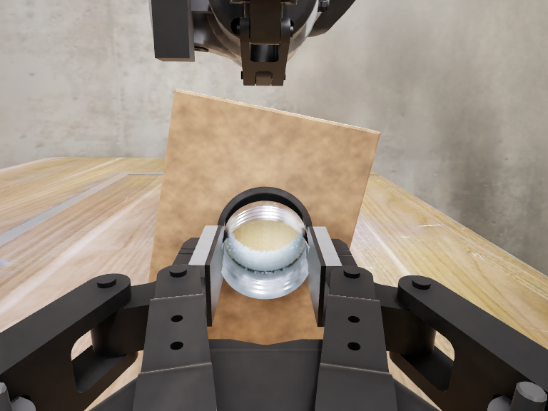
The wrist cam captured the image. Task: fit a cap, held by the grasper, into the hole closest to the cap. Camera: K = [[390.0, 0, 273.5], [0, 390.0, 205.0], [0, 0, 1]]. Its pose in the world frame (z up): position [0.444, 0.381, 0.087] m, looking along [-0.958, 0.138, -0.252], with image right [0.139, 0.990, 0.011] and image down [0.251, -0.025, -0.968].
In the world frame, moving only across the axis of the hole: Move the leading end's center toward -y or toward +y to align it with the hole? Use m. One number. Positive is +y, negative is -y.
0.000
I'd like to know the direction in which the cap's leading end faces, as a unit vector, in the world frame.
[-0.98, 0.11, 0.17]
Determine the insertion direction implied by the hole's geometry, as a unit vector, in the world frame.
[-1.00, 0.09, 0.00]
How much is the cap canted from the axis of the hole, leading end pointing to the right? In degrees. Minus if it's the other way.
1.7
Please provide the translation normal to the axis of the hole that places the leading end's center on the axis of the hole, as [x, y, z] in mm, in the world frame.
[0.0, 0.0, 0.1]
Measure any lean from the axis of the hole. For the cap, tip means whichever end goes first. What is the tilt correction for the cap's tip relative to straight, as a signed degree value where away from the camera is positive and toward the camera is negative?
+9.5°
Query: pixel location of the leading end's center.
(265,238)
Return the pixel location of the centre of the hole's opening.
(264,233)
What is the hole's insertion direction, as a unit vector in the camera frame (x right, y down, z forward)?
[-0.04, -0.25, 0.97]
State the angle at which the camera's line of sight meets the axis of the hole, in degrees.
18.8
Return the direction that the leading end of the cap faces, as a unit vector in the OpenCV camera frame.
[-0.02, -0.41, 0.91]
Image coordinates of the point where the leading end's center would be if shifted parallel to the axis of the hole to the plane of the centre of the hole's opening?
(264,233)
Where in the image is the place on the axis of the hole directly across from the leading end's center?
(265,237)
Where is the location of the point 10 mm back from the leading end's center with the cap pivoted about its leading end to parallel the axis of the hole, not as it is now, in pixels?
(265,246)
